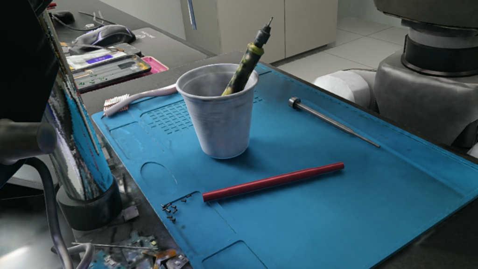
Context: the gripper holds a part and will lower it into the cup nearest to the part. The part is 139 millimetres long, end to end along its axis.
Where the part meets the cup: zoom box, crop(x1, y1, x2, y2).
crop(100, 0, 270, 170)
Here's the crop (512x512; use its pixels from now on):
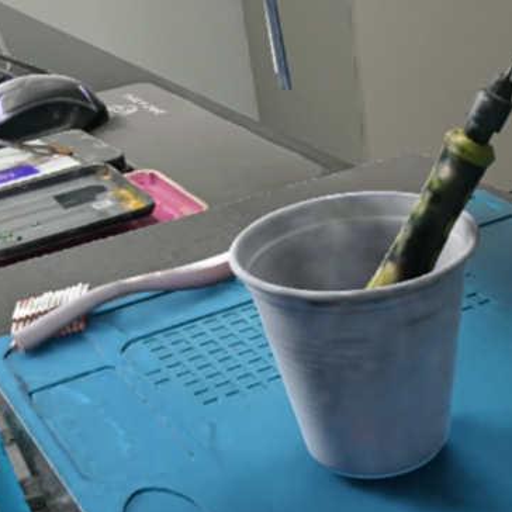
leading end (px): (284, 87)
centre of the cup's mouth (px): (354, 237)
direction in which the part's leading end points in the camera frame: [0.11, 0.88, 0.47]
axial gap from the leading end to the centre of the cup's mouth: 42 mm
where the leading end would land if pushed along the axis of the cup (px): (305, 238)
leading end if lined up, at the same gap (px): (337, 86)
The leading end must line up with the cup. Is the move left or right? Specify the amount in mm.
right, 14 mm
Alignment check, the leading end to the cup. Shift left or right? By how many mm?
right, 14 mm
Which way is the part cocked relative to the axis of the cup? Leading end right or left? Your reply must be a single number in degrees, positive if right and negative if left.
+2
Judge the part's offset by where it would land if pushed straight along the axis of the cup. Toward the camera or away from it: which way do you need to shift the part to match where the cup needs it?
Toward
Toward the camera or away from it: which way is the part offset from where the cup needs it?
Away
